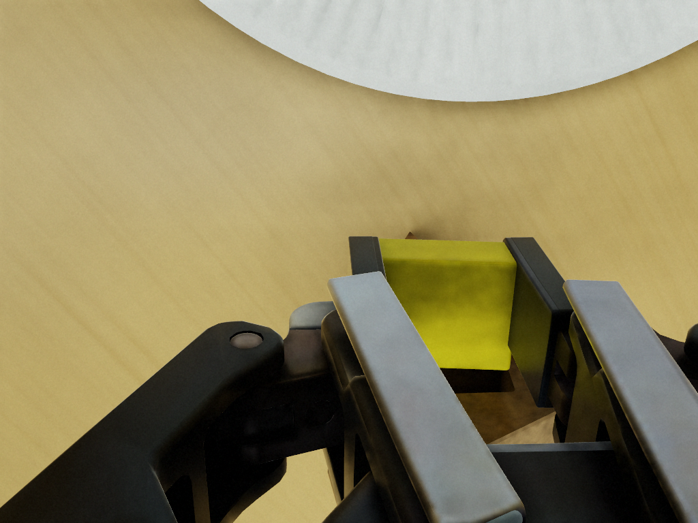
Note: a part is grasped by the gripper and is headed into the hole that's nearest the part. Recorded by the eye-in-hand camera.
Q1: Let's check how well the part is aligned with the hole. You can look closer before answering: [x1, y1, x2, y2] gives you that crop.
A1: [330, 190, 620, 480]
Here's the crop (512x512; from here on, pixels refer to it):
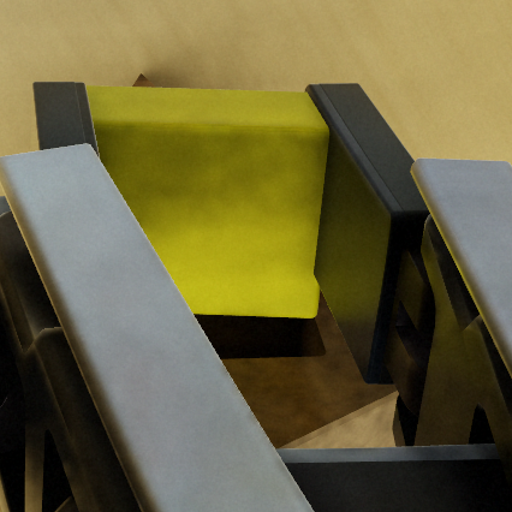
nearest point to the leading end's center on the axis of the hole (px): (195, 294)
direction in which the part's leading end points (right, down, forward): [-0.01, 0.91, 0.41]
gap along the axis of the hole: 5 mm
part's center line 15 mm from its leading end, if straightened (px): (194, 195)
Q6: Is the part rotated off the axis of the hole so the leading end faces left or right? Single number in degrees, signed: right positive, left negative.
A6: -1
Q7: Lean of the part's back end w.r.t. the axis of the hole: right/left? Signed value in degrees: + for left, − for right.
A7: -1
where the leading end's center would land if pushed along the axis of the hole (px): (188, 323)
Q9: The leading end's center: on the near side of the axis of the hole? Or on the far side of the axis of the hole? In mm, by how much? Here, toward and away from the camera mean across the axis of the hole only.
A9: 1 mm to the far side
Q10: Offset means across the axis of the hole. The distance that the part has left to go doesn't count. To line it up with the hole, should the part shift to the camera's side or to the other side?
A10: the camera's side
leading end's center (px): (190, 291)
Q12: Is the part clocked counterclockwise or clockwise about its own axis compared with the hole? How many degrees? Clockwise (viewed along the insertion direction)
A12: 4° clockwise
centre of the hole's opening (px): (193, 327)
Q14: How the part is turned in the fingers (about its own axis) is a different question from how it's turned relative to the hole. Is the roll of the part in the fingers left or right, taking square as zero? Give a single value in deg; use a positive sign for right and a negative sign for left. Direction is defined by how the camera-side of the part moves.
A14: -6
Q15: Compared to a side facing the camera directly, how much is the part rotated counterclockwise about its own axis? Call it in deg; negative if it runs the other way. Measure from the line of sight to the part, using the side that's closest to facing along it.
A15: 6
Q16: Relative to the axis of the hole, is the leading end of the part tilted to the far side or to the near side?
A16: near side
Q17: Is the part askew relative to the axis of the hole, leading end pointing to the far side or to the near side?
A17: near side
